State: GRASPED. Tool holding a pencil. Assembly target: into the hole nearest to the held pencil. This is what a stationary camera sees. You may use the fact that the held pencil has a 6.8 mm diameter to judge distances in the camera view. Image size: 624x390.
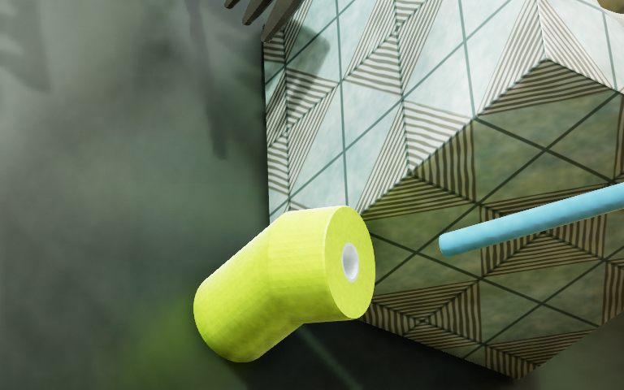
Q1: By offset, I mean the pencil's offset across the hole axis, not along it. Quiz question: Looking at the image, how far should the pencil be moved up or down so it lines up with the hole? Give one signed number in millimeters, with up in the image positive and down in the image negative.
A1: -2 mm
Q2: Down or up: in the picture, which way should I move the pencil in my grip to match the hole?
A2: down
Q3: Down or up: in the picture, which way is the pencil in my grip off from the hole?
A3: up
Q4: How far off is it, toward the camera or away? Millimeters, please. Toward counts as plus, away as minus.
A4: -2 mm
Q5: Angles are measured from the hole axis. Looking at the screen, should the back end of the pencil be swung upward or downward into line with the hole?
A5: downward
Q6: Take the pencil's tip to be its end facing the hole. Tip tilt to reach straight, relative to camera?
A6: 5.5° away from the camera.
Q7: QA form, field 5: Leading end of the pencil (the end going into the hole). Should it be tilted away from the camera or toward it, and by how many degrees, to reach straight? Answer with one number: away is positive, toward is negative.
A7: 5.5°
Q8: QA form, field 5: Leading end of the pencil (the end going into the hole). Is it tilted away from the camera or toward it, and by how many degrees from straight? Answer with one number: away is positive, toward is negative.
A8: -5.5°
